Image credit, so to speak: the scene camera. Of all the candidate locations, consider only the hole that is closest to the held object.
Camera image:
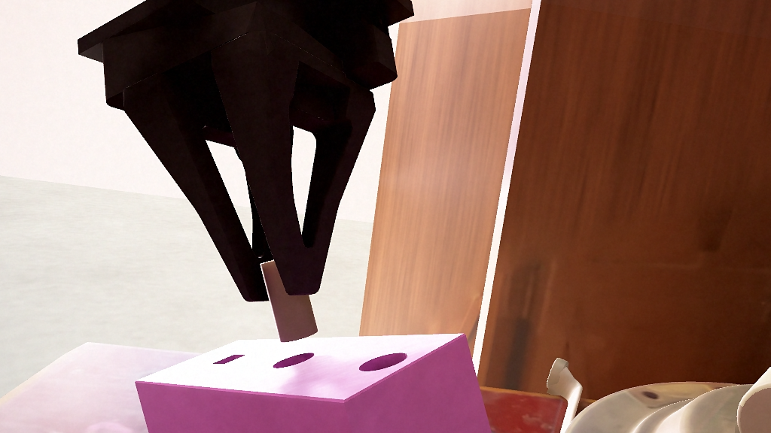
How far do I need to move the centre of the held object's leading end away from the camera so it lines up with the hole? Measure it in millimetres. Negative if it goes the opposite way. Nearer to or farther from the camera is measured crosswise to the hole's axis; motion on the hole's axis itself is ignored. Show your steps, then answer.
Leading end at (299, 336), hole at (293, 360)
Gap along the axis ≈ 7.5 mm
Pushed straight in, it lands at (304, 357)
Its miss has a component of 0.9 px towards the camera
Scale that way ≈ 0.62 px/mm
Offset = 0.9 / 0.62 = 1.5 mm
Final answer: 1.5
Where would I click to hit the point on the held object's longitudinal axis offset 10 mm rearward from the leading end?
(291, 307)
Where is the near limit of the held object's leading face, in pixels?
(300, 339)
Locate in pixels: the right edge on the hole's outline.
(314, 353)
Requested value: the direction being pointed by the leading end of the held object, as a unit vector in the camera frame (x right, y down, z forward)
[0.25, 0.97, 0.00]
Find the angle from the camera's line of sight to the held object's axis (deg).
81
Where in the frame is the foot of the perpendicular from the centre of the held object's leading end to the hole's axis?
(288, 339)
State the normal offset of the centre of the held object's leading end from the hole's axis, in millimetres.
4.0
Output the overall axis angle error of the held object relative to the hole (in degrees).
1
